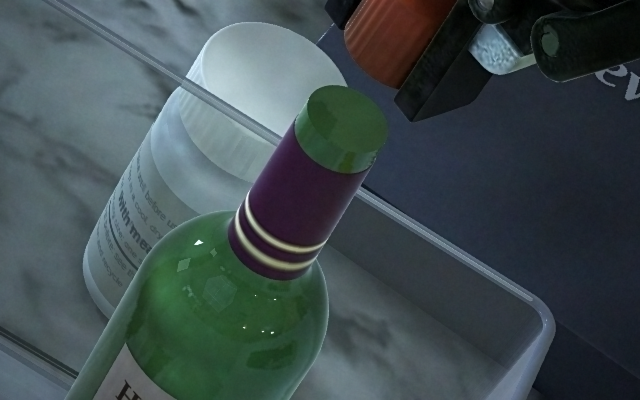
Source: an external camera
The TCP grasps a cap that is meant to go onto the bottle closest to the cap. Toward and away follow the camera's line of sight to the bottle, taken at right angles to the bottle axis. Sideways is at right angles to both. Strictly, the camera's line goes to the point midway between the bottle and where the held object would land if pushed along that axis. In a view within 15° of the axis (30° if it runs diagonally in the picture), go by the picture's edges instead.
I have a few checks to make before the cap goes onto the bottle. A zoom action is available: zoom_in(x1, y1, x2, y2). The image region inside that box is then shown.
zoom_in(290, 0, 510, 220)
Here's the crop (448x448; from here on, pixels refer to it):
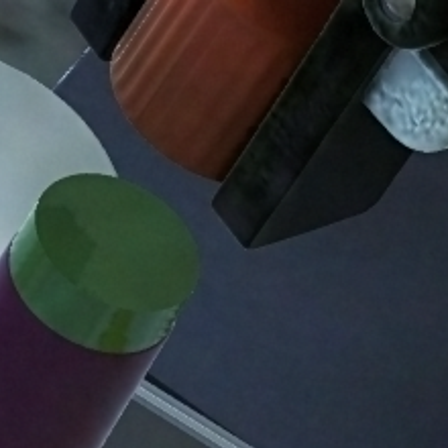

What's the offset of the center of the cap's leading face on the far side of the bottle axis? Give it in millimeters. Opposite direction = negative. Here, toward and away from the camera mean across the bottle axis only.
2.0

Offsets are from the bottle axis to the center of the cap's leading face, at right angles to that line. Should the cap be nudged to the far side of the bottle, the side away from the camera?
No

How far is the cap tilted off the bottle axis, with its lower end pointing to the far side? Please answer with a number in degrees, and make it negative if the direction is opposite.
-3

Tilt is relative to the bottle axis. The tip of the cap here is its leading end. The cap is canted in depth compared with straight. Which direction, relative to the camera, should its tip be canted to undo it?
Away from the camera

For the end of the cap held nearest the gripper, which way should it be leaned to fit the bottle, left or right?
left

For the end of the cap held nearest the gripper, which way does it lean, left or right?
right

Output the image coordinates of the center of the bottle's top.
(118, 241)

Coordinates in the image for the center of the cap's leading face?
(205, 106)

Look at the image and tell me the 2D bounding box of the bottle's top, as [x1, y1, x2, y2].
[35, 172, 200, 311]

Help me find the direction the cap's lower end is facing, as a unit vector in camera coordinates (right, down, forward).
[-0.43, 0.62, 0.66]

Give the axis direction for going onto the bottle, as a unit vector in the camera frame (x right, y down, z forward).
[-0.39, 0.61, 0.69]

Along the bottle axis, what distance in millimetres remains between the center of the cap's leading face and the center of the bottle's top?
22.2 mm

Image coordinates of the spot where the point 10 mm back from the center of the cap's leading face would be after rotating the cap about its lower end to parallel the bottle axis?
(242, 46)

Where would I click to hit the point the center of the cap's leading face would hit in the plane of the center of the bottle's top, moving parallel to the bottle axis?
(126, 233)
